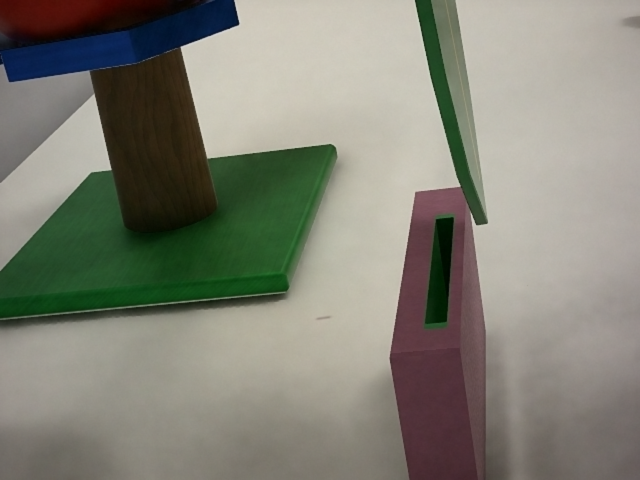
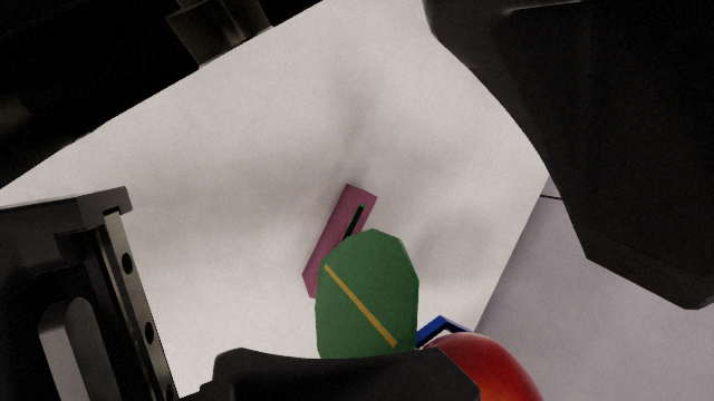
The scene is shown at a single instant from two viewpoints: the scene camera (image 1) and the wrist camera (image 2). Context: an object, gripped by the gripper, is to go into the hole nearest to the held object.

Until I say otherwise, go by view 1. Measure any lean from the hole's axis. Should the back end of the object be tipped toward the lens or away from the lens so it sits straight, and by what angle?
Away from the lens, 4°
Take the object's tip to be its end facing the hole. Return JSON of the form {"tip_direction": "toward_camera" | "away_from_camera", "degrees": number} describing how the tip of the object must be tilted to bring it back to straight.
{"tip_direction": "toward_camera", "degrees": 4}
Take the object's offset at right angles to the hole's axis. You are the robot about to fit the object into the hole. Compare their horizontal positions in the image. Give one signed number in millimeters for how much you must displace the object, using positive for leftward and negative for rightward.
+10.8 mm
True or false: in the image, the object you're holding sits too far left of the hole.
False
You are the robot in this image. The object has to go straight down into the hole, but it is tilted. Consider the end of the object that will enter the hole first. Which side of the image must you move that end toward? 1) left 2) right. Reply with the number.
1
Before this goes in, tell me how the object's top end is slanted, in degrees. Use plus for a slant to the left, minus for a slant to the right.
+4°
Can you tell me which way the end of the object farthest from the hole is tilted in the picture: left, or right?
Left
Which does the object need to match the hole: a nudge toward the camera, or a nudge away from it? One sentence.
It needs a nudge toward the camera.
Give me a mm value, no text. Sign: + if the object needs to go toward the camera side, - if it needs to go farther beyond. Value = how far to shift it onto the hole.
20.4
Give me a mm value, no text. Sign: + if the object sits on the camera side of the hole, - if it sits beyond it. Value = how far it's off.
-20.4
